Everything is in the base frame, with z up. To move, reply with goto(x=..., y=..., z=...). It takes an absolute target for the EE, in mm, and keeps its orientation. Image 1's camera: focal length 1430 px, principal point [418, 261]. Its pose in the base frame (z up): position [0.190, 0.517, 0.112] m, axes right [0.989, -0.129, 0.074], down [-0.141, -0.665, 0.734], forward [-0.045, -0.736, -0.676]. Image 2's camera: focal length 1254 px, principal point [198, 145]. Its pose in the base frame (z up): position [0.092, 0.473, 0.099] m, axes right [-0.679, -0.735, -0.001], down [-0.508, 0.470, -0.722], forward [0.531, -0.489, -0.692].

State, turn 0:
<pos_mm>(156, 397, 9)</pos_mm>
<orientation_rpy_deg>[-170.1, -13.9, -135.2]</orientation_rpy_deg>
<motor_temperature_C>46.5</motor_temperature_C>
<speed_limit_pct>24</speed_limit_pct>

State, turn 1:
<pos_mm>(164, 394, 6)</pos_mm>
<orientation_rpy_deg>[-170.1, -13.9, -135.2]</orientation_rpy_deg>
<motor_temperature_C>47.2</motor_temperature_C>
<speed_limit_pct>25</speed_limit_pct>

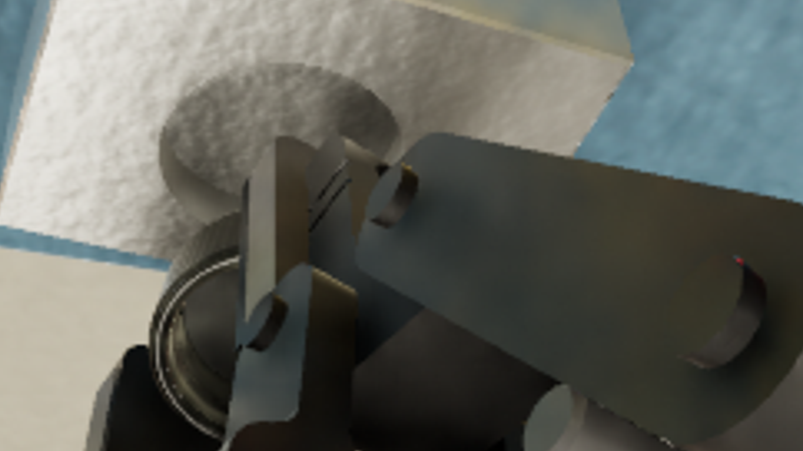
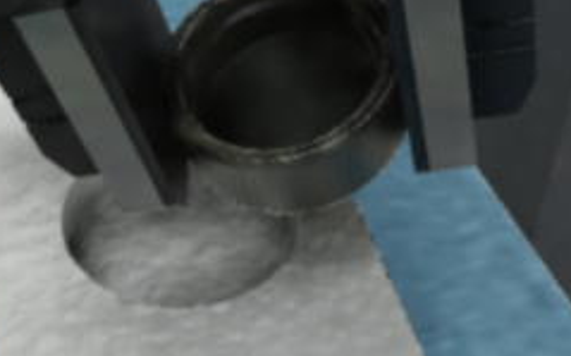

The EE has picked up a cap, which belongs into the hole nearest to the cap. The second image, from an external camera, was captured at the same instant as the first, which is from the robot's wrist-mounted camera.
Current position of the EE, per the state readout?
(164, 394, 6)
